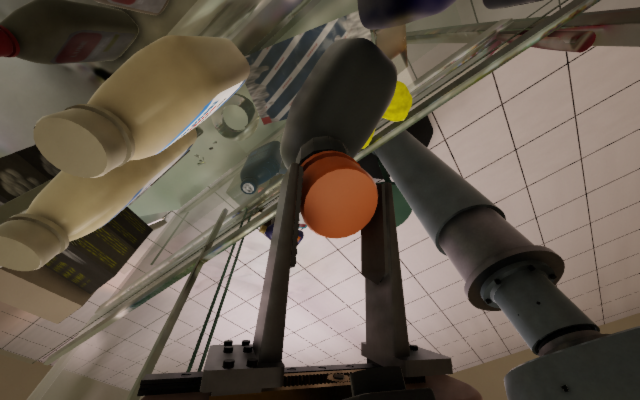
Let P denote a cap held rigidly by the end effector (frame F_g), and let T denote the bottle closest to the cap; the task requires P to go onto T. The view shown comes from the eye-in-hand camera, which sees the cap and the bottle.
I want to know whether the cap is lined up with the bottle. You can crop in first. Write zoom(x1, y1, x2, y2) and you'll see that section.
zoom(260, 140, 380, 260)
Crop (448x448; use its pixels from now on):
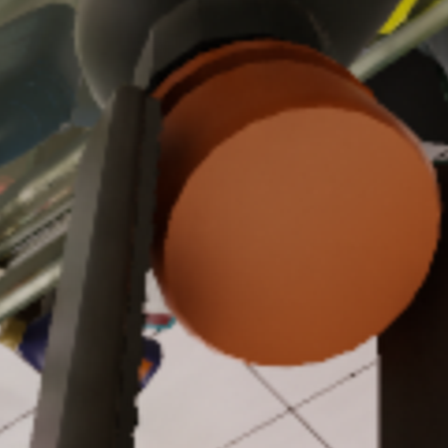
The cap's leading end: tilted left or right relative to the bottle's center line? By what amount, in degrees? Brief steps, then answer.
Leading end at [256, 174]
20 mm back along its center line: [289, 222]
If it were straight, that would be at [266, 240]
The difference has a component of 25.4 px right
At about 6.72 px/mm, that's 25.4 / 6.72 = 3.8 mm
Its tail end leans asin(3.8 / 20) = 11° that way, so its leading end points left
So: 11 deg left
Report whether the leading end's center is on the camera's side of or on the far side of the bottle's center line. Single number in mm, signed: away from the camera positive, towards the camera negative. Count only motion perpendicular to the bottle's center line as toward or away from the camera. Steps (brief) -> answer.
Leading end at [256, 174], bottle at [245, 143]
Gap along the axis ≈ 5.3 mm
Pushed straight on, it lands at [253, 159]
Its miss has a component of 17.2 px away from the camera
Scale that way ≈ 5.13 px/mm
Offset = 17.2 / 5.13 = 3.4 mm
So: +3.4
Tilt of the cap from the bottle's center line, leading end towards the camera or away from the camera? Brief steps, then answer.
Leading end at [256, 174]
20 mm back along its center line: [289, 222]
If it were straight, that would be at [266, 240]
The difference has a component of 13.0 px towards the camera
At about 5.6 px/mm, that's 13.0 / 5.6 = 2.3 mm
Its tail end leans asin(2.3 / 20) = 7° that way, so its leading end points away from the camera
So: away
